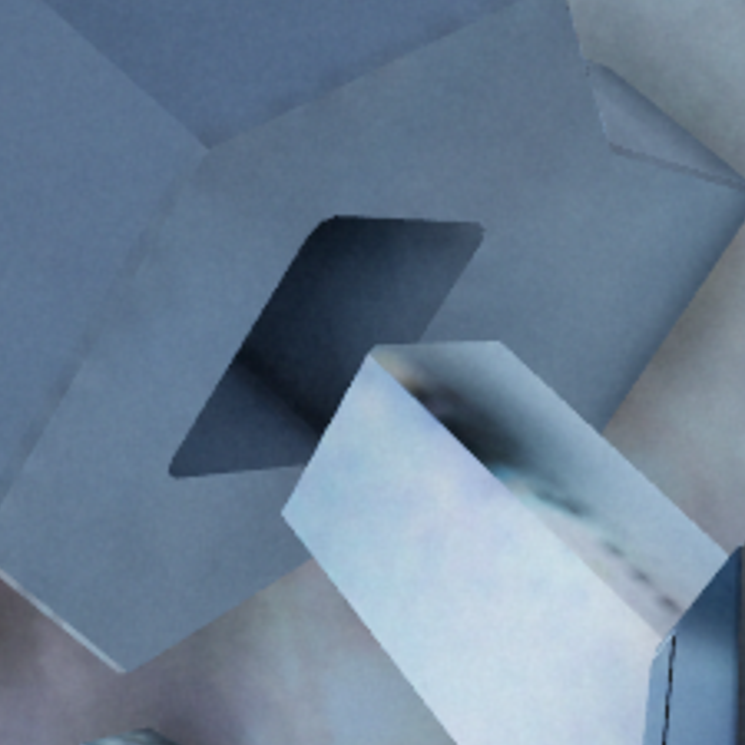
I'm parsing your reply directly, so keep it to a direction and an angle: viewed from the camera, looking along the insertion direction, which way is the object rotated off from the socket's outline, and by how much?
counterclockwise 4°
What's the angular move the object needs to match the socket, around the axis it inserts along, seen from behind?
4 degrees clockwise
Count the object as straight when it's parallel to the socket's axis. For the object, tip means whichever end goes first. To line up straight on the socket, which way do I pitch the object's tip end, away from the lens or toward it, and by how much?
Toward the lens, 3°
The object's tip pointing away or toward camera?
away
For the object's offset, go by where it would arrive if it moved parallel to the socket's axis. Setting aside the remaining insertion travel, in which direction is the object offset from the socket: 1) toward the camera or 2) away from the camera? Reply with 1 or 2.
1
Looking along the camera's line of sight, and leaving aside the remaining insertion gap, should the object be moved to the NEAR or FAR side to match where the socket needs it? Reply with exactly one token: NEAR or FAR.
FAR
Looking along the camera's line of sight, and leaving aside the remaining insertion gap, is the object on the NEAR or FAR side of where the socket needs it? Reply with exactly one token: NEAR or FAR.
NEAR
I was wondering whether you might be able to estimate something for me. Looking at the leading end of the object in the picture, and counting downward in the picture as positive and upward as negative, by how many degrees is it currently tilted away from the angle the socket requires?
-5°
